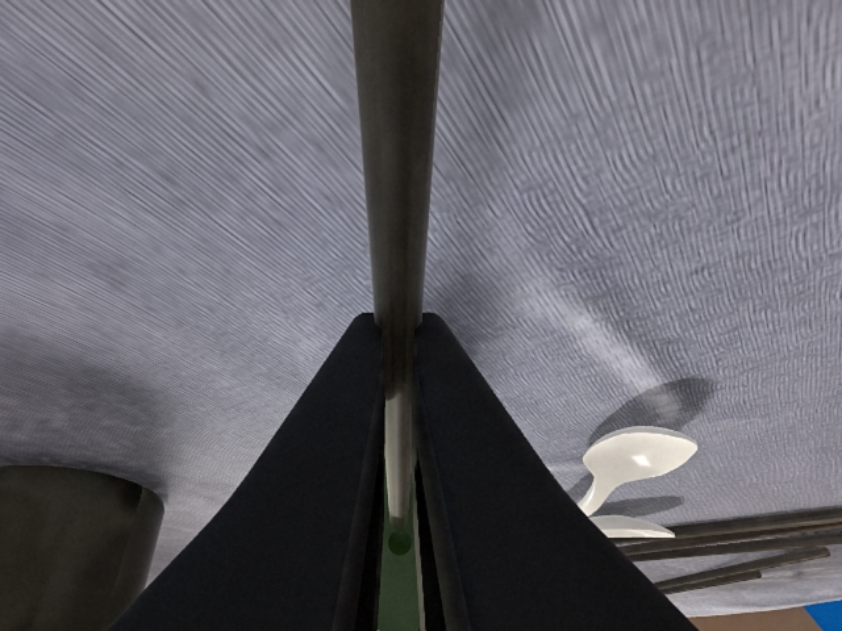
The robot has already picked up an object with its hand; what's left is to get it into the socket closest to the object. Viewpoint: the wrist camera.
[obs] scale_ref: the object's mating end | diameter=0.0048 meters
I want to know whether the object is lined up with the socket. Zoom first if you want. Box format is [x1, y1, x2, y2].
[330, 450, 470, 590]
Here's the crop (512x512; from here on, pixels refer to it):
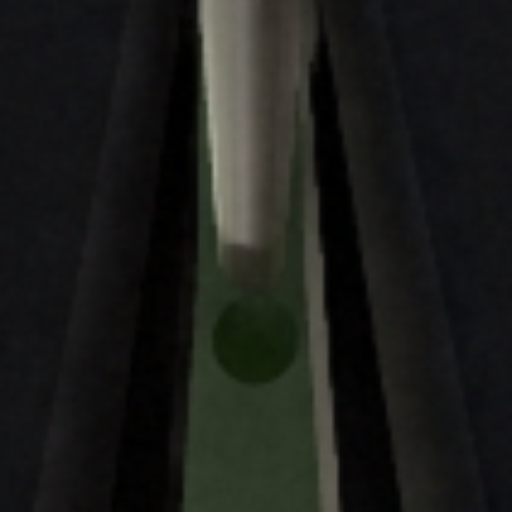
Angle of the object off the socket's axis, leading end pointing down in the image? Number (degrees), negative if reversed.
-2
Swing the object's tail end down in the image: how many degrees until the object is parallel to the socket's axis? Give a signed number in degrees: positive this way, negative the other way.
-2
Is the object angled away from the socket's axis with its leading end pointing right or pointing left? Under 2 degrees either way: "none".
none
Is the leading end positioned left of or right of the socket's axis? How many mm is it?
Left, 0.4 mm
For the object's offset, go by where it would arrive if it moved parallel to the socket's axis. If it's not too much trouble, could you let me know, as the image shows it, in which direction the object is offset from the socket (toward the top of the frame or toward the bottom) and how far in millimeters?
Toward the top of the frame, 4.3 mm
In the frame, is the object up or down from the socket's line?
It's up from the line in the frame.
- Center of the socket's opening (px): (255, 339)
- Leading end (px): (252, 263)
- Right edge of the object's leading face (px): (284, 263)
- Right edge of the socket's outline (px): (299, 339)
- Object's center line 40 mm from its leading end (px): (251, 66)
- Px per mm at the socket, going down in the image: 15.3
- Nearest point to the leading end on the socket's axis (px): (256, 328)
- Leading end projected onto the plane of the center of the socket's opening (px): (251, 274)
